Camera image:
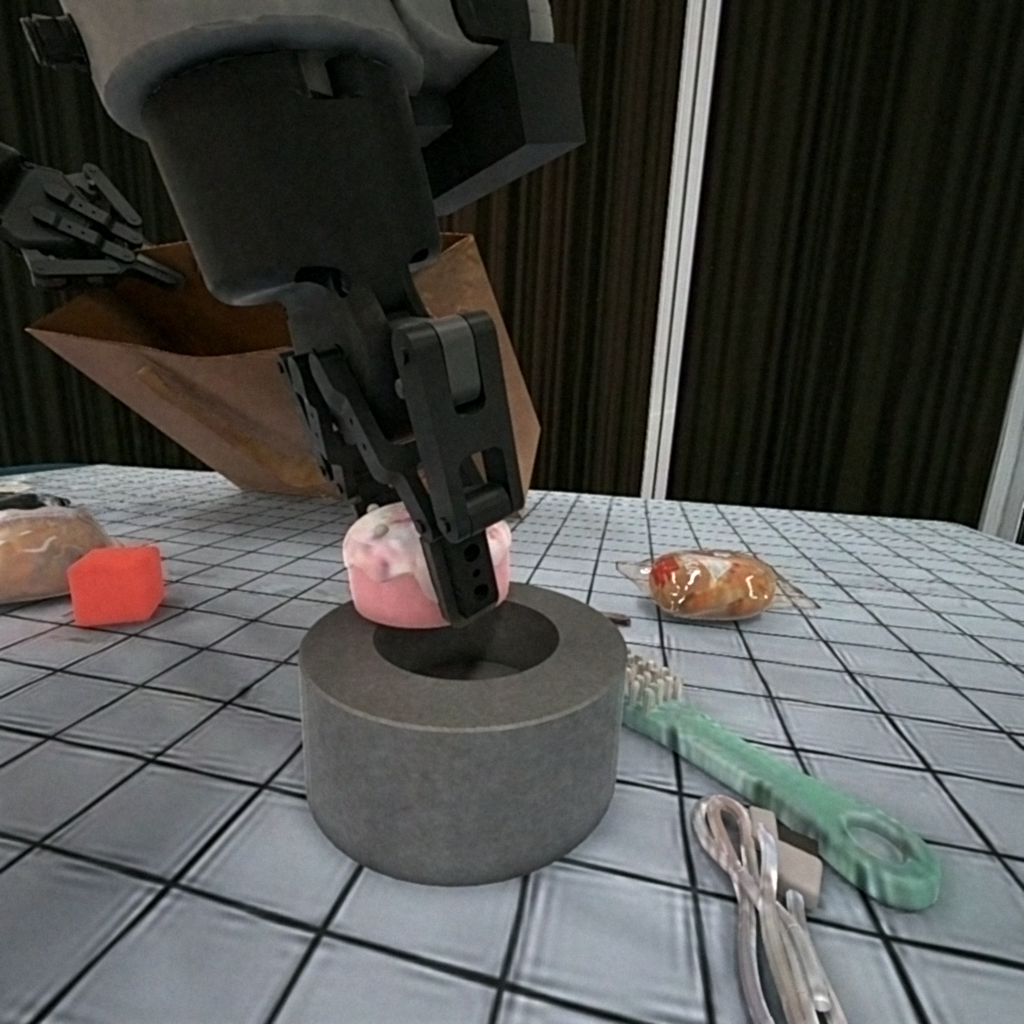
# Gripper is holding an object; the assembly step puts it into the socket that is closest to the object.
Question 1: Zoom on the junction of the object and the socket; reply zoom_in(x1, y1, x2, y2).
zoom_in(220, 350, 660, 790)
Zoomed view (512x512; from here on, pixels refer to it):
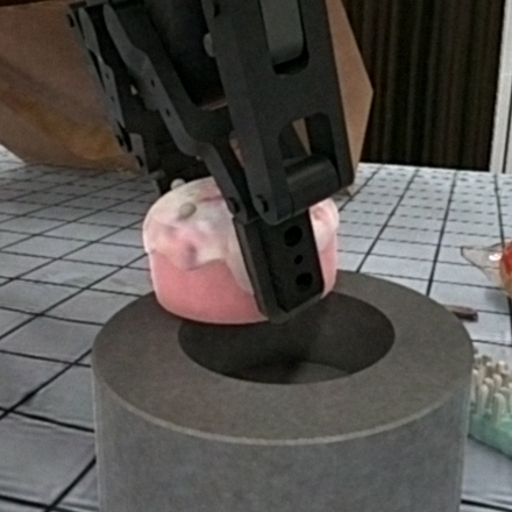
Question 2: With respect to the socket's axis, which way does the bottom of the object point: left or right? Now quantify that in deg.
Right, 4°
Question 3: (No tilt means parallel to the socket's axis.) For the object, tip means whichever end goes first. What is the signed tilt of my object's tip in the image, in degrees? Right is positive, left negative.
4°
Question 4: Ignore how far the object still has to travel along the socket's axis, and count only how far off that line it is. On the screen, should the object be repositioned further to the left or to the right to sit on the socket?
It should be repositioned further to the right.
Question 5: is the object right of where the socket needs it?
no
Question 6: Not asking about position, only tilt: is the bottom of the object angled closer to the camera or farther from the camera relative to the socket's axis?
Farther
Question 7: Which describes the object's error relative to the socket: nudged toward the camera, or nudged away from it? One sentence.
It's nudged away from the camera.
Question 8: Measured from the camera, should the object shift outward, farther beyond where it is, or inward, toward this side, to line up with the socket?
Inward
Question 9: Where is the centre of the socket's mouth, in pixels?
[288, 327]
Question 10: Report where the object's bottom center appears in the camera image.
[248, 285]
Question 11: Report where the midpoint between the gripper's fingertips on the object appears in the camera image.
[246, 274]
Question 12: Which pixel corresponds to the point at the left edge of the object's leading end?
[160, 292]
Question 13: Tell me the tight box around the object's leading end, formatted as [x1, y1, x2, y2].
[159, 254, 333, 326]
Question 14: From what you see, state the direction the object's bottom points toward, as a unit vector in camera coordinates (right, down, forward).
[0.03, 0.97, 0.26]
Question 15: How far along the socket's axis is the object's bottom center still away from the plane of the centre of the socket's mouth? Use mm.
3.1 mm
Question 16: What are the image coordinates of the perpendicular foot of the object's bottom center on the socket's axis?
[288, 318]
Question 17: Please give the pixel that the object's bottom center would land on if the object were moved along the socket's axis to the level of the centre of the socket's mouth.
[248, 293]
